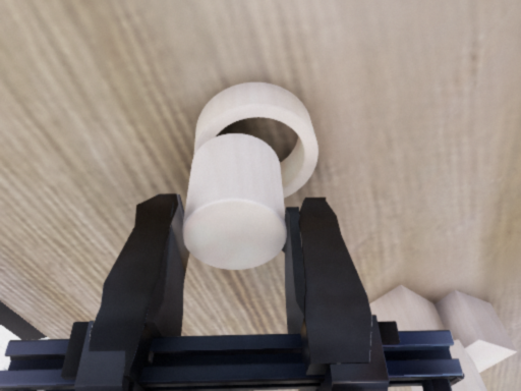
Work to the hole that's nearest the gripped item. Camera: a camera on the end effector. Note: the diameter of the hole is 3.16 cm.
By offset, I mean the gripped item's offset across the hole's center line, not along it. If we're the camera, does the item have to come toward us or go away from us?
toward us
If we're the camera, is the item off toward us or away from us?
away from us
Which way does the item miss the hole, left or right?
left
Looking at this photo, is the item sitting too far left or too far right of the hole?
It's sitting too far left.
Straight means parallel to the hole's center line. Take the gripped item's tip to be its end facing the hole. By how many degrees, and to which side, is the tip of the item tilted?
2.1° to the right
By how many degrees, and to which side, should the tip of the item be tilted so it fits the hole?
2.1° to the left
